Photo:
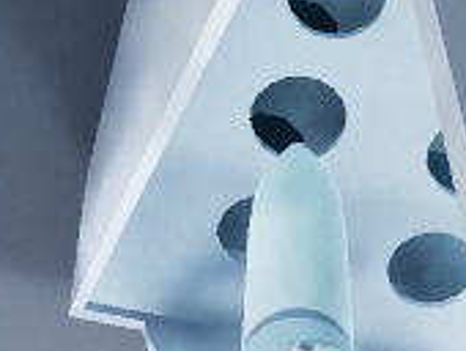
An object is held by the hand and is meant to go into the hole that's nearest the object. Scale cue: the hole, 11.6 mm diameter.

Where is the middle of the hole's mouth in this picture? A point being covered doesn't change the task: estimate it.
(298, 118)
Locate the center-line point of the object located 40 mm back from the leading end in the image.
(297, 309)
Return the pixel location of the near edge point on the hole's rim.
(298, 74)
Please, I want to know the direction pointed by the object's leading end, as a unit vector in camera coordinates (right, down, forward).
[-0.03, -0.47, 0.88]
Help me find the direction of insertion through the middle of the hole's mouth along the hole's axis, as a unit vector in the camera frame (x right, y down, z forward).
[-0.02, -0.60, 0.80]
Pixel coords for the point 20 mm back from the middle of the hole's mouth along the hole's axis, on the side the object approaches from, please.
(298, 209)
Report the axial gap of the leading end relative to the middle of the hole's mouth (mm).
11.1 mm
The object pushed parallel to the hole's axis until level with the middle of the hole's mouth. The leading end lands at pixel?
(297, 103)
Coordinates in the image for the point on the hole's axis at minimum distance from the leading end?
(298, 167)
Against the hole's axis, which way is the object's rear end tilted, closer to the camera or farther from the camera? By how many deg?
Closer, 9 degrees
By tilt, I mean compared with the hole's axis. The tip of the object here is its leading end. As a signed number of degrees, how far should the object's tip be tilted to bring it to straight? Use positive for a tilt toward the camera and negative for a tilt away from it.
+9°
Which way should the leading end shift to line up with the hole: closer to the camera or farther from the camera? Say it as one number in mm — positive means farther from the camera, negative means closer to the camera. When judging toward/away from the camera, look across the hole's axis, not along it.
+2.0
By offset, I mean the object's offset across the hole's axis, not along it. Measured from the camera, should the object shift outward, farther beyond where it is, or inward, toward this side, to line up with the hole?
Outward
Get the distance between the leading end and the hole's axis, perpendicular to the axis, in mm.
2.0 mm
